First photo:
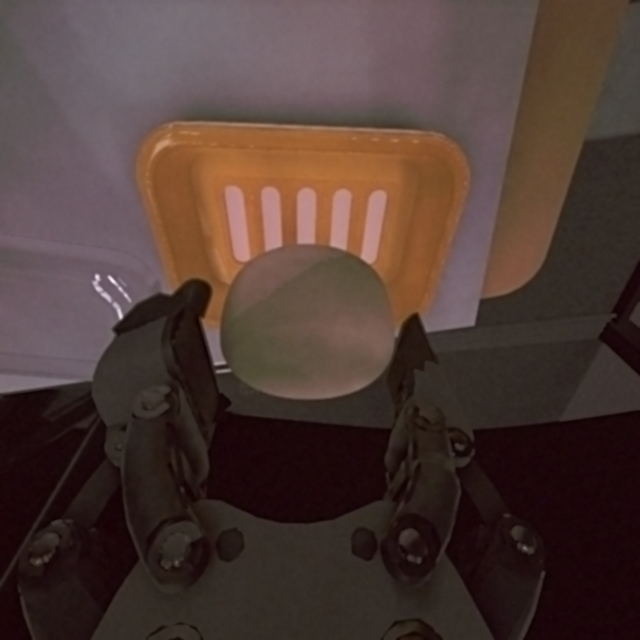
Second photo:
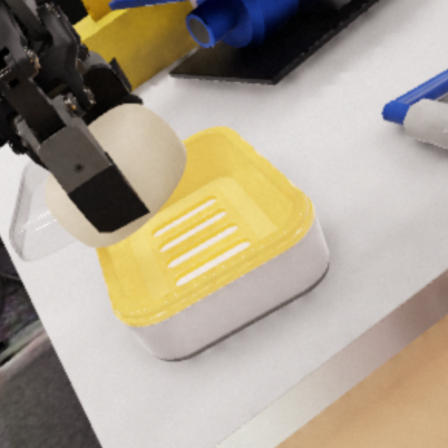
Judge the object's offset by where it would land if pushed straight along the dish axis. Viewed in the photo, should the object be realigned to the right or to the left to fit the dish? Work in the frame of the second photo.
Right
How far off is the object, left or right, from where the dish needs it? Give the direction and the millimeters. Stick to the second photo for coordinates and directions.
14.8 mm left
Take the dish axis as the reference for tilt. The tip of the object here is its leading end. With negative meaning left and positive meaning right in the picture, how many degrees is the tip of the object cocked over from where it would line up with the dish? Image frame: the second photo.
12.7°
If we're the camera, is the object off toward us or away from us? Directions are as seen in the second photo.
toward us
